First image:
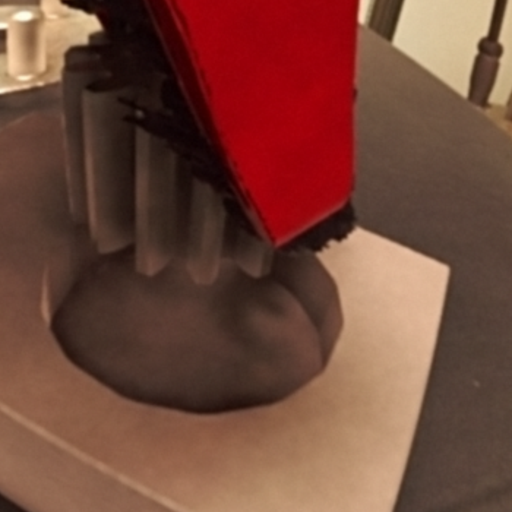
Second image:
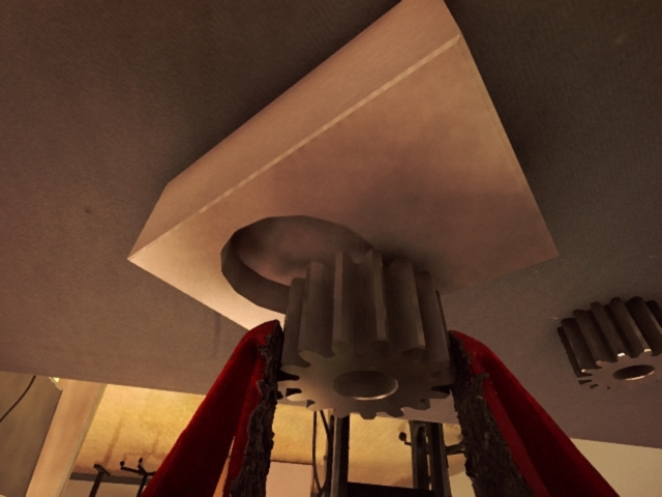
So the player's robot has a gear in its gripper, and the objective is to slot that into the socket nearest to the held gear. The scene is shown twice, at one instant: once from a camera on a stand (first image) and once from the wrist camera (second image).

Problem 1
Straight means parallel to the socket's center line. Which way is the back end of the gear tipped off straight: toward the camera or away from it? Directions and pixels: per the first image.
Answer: The back end is tipped toward the camera.
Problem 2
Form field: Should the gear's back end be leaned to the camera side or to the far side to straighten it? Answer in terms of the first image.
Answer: The back end should be leaned 2° to the far side.
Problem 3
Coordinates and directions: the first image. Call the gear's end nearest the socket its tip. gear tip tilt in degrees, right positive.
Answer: 3
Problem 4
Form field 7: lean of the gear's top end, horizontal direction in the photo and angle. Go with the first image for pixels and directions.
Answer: Left, 3°
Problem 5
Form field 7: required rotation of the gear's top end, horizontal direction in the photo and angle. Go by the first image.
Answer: Right, 3°
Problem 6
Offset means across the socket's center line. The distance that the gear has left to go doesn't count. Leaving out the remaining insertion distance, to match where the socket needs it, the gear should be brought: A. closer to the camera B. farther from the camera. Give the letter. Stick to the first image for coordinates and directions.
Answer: A
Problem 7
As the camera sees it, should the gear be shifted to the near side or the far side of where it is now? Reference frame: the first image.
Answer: the near side
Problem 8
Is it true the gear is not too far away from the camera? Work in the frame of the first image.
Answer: No
